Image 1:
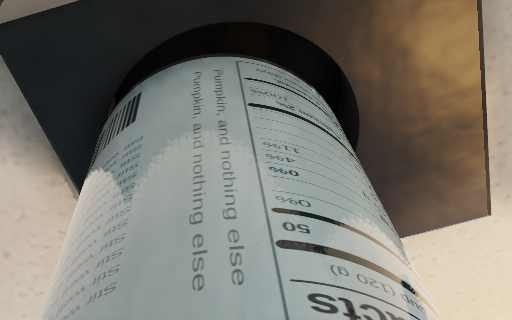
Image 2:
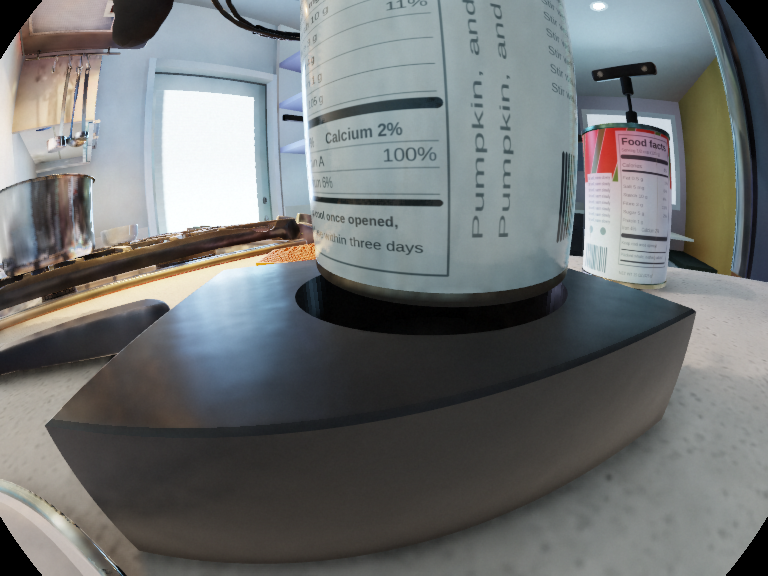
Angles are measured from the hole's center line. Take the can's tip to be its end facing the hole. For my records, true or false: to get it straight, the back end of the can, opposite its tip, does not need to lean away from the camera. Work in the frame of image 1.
False
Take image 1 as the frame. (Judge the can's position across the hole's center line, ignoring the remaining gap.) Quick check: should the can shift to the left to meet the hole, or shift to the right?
It should shift to the right.
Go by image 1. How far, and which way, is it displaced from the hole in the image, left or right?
4.8 mm left
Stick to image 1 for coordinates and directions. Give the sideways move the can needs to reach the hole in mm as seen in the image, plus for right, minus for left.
+4.8 mm
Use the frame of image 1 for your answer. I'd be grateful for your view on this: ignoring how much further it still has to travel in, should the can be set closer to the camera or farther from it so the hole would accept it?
closer
